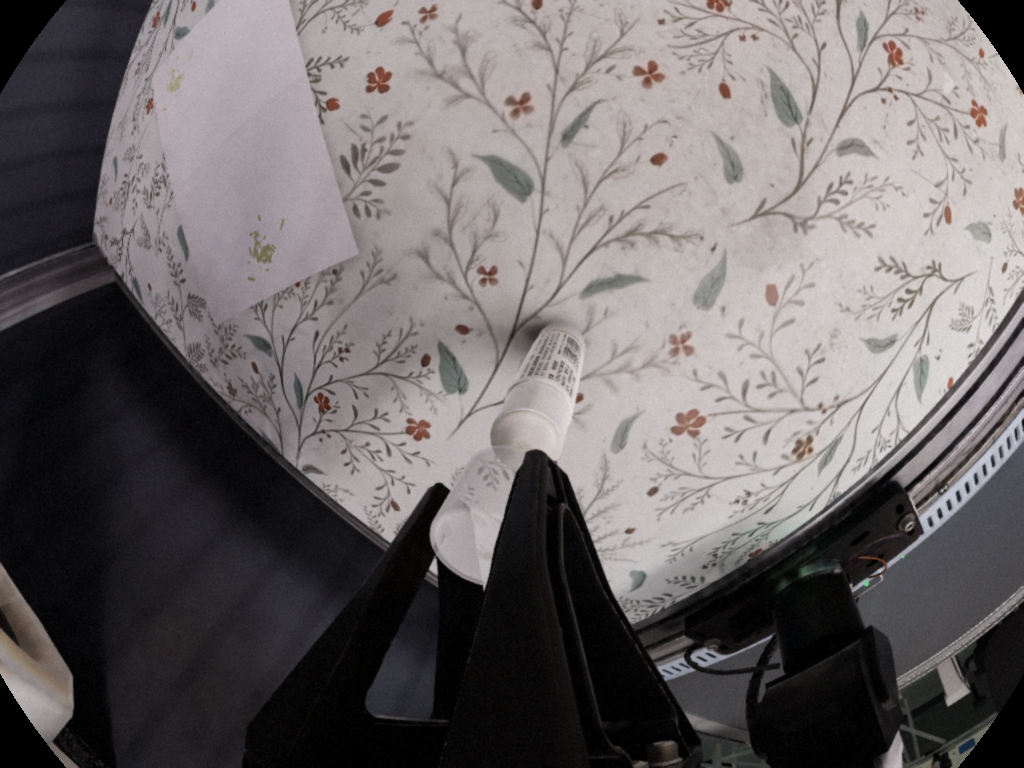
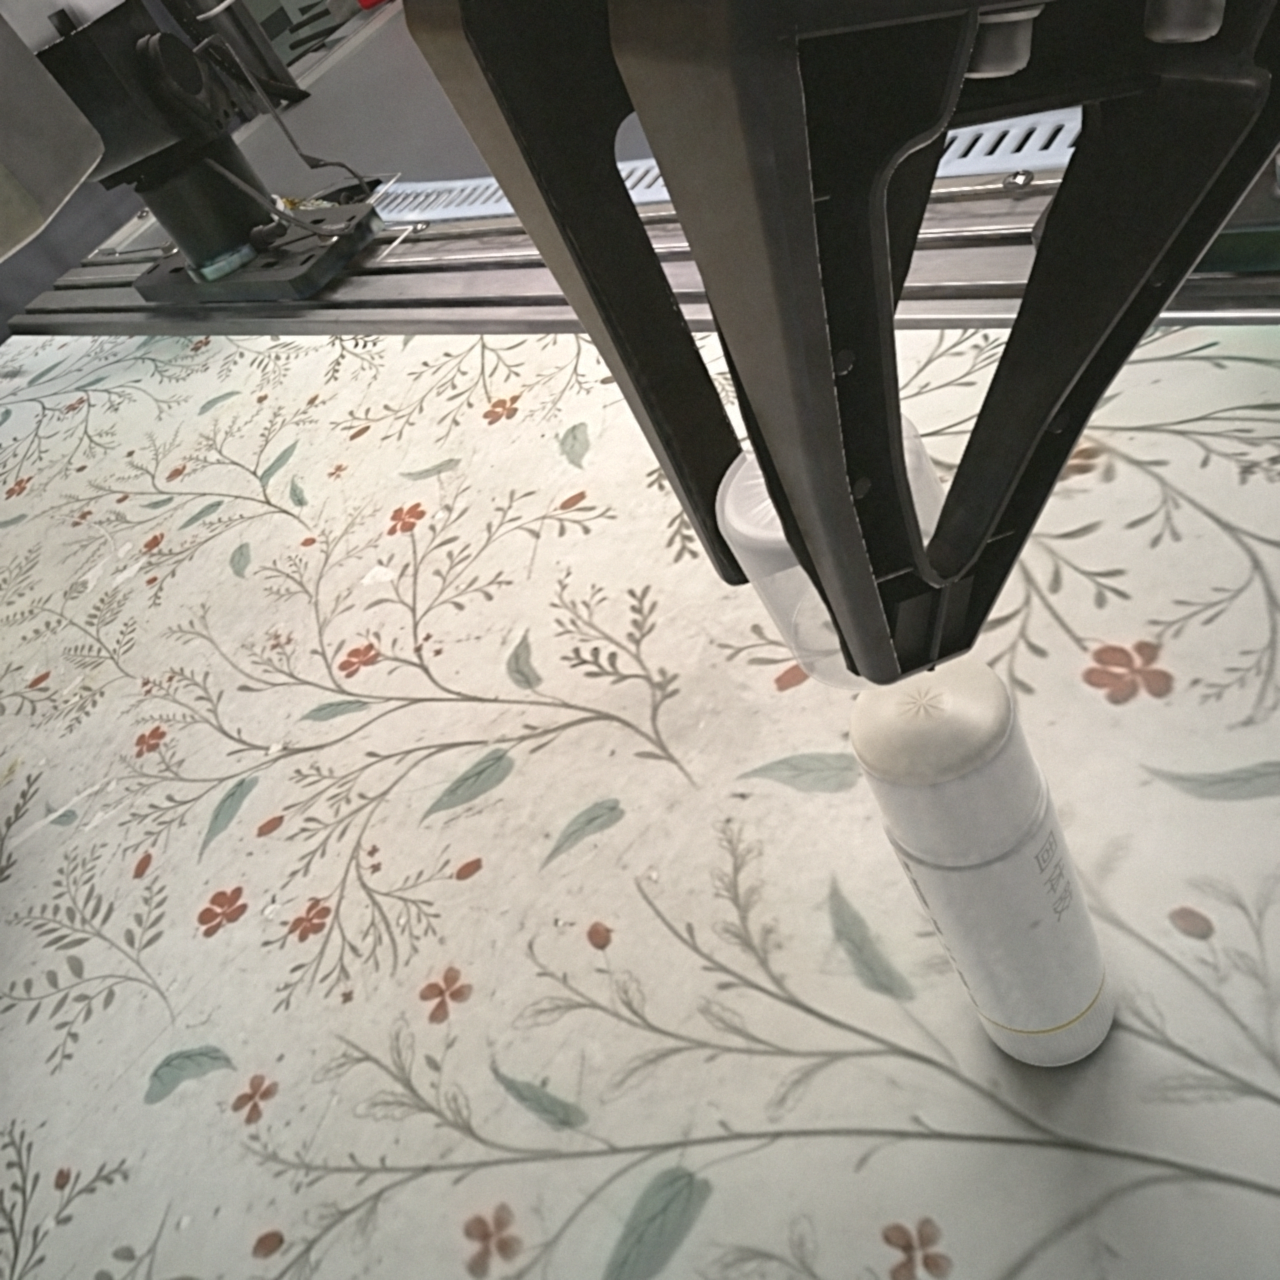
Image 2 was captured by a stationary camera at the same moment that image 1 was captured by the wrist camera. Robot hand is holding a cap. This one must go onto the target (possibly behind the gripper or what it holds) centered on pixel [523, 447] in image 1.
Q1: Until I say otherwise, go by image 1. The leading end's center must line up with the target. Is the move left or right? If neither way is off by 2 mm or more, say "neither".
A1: neither
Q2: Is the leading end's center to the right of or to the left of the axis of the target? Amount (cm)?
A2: 0.02 cm right
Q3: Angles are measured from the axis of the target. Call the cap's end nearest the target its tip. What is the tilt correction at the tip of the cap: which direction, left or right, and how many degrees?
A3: Left, 2°
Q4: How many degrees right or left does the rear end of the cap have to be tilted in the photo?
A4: 2° right.
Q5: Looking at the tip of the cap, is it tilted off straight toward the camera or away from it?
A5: Away
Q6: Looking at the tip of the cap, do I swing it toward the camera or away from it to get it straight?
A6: Toward
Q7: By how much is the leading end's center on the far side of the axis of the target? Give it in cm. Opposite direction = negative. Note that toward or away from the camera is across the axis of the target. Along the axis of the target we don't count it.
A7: -0.02
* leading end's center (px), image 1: (509, 486)
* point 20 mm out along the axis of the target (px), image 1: (507, 489)
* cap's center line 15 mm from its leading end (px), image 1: (493, 522)
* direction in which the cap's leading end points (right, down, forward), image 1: [0.24, -0.37, 0.90]
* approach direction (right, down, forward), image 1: [0.23, -0.43, 0.87]
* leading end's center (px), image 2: (883, 610)
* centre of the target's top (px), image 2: (922, 702)
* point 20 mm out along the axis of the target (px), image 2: (882, 606)
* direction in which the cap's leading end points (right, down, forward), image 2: [0.46, 0.63, 0.63]
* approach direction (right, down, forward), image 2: [0.41, 0.65, 0.64]
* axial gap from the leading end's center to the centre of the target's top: 1.91 cm
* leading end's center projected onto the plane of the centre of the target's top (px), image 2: (921, 702)
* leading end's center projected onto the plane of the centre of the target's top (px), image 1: (524, 447)
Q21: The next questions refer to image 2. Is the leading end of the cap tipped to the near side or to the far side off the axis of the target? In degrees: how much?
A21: 0 degrees
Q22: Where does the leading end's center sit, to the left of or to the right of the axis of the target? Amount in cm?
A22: 0.01 cm left
